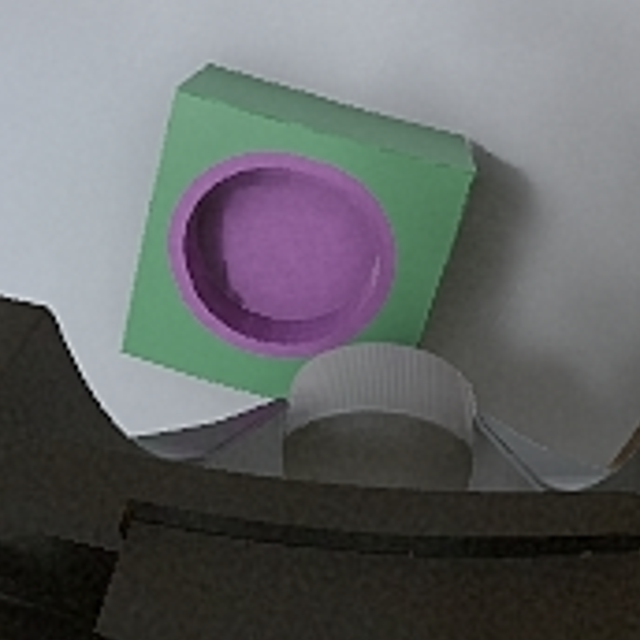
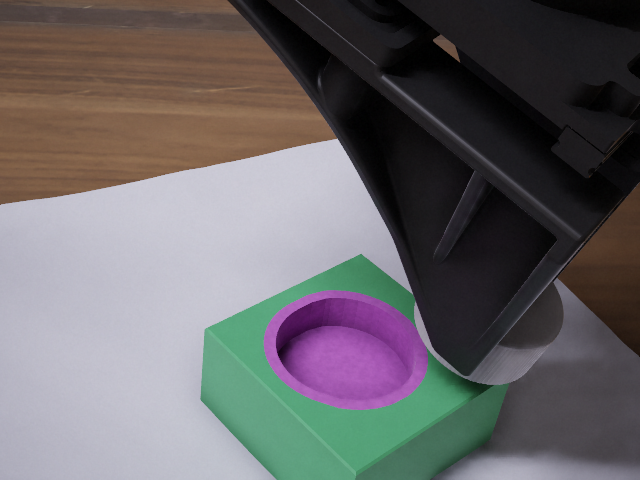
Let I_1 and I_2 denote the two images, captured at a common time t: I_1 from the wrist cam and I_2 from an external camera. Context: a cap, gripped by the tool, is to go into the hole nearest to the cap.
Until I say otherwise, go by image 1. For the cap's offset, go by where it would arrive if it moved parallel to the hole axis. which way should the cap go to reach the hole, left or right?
left
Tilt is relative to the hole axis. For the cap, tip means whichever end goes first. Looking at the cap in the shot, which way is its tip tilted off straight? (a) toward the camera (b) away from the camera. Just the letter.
a
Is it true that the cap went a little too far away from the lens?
Yes
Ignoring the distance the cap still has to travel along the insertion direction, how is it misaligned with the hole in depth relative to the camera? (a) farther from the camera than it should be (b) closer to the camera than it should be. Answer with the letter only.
a
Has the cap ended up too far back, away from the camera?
Yes
